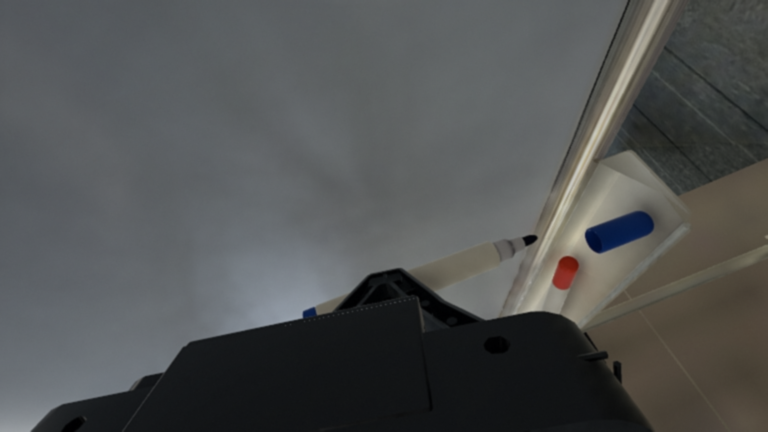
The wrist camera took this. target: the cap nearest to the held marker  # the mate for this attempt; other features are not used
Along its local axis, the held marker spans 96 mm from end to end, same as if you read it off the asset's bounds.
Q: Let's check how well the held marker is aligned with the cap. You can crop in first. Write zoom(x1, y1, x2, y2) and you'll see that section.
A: zoom(460, 130, 630, 300)
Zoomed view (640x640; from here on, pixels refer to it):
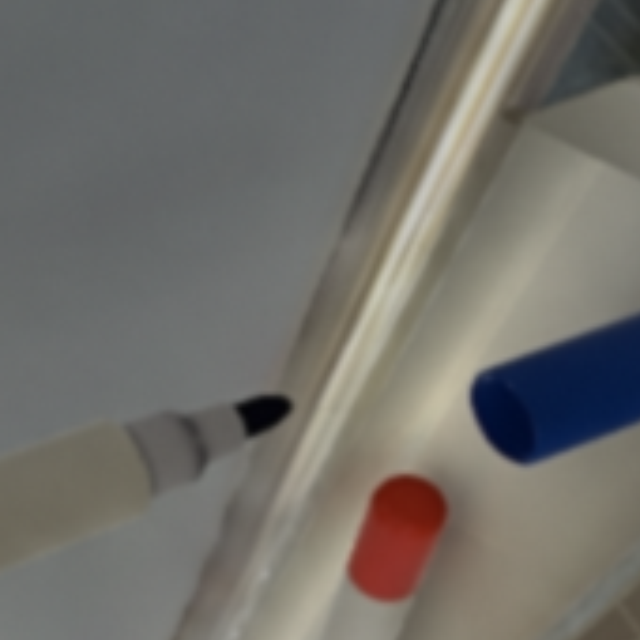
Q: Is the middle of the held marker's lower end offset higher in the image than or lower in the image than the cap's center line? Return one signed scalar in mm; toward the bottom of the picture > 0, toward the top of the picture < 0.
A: -9.8
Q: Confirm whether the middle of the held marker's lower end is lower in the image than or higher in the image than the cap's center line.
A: higher
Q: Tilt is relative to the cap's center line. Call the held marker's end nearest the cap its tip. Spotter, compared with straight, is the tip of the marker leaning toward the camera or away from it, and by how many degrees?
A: Away from the camera, 6°
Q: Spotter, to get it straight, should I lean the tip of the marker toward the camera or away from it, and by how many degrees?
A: Toward the camera, 6°
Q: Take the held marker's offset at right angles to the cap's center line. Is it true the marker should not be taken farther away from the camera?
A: Yes
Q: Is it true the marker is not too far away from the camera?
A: No
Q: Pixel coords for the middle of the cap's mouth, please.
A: (503, 418)
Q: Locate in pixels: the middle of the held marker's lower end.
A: (290, 402)
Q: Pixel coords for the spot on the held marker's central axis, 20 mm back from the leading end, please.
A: (124, 465)
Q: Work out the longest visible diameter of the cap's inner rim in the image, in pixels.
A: 90
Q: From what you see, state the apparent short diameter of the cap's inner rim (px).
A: 45
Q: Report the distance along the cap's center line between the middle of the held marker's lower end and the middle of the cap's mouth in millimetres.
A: 18.8 mm
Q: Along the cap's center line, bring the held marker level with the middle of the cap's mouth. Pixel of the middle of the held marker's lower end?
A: (447, 339)
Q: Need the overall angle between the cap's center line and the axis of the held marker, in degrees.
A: 6
